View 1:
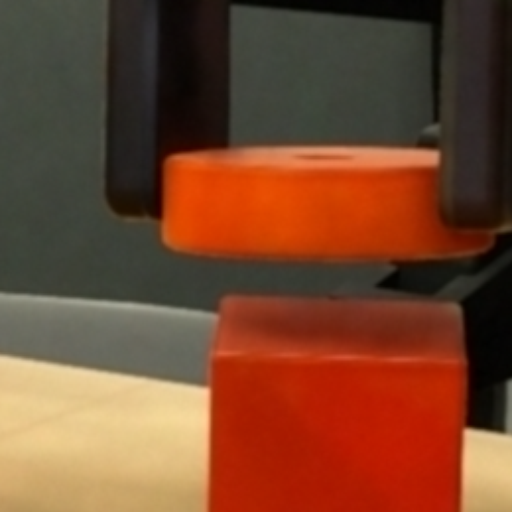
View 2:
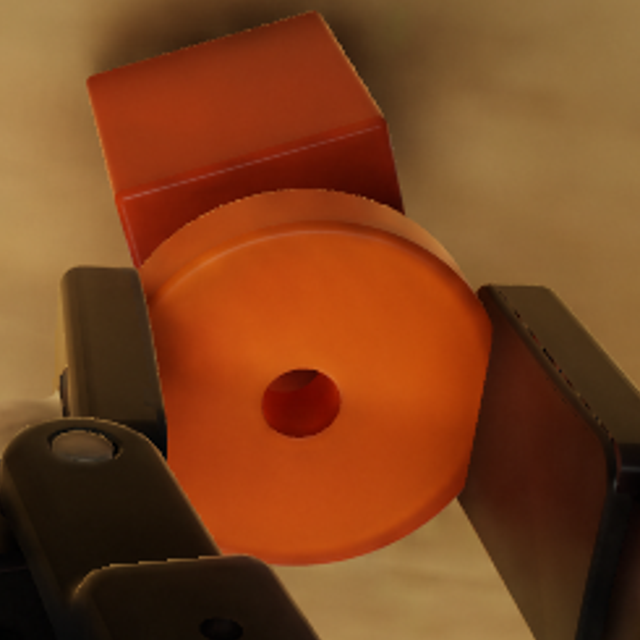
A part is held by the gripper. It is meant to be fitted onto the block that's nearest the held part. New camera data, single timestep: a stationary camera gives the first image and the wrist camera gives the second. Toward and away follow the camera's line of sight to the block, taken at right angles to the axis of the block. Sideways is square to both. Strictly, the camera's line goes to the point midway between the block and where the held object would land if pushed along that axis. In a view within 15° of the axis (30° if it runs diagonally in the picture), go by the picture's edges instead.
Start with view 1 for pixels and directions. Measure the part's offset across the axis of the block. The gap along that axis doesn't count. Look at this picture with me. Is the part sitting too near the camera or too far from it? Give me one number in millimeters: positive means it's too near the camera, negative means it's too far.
+1.8 mm
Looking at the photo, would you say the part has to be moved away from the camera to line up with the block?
Yes
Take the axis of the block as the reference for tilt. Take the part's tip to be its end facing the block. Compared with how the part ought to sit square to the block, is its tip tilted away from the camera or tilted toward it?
Toward it
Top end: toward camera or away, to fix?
toward
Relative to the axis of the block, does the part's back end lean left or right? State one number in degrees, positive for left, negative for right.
1.5
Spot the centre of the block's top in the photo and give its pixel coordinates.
(340, 325)
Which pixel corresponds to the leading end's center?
(328, 246)
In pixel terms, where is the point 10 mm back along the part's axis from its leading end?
(329, 157)
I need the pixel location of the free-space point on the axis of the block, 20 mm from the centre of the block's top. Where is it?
(346, 150)
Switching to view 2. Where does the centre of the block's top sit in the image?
(282, 294)
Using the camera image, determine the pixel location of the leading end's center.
(289, 359)
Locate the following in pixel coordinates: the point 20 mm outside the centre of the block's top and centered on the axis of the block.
(325, 398)
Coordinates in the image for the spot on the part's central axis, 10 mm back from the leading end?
(306, 405)
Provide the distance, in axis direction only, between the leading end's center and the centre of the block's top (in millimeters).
9.3
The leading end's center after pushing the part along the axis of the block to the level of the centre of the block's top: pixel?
(271, 313)
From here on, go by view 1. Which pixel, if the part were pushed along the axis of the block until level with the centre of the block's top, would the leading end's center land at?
(325, 328)
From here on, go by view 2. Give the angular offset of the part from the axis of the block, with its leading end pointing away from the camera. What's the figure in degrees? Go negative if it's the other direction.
6.5
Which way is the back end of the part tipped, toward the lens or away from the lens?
Toward the lens
